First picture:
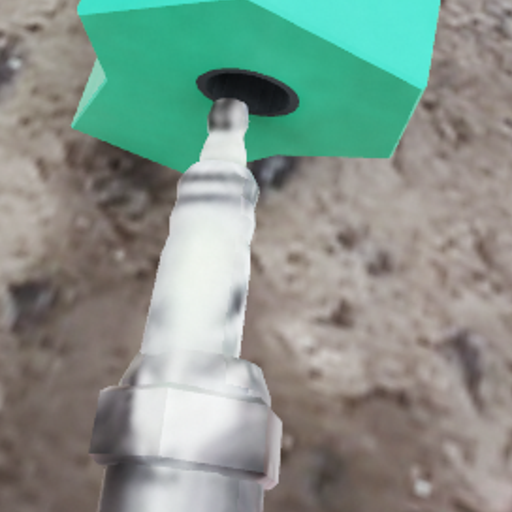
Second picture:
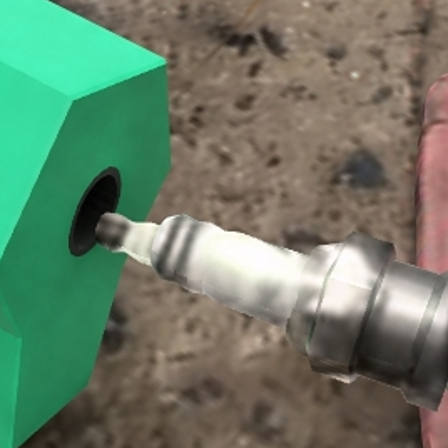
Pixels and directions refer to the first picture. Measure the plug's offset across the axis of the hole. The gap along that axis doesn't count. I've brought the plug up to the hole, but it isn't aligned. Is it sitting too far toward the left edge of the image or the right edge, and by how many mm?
The left edge, 2 mm
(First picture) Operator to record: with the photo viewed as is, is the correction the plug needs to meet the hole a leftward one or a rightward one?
Rightward
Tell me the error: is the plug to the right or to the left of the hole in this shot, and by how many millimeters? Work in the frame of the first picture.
To the left, 2 millimeters
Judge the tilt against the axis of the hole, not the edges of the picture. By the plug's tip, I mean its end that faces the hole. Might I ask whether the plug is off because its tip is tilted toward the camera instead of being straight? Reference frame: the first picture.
No
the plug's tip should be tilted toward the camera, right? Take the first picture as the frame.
yes
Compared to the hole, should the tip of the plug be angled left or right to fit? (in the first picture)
Right.
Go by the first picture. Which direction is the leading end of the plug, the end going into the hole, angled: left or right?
left
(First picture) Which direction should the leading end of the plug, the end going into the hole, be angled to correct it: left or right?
right
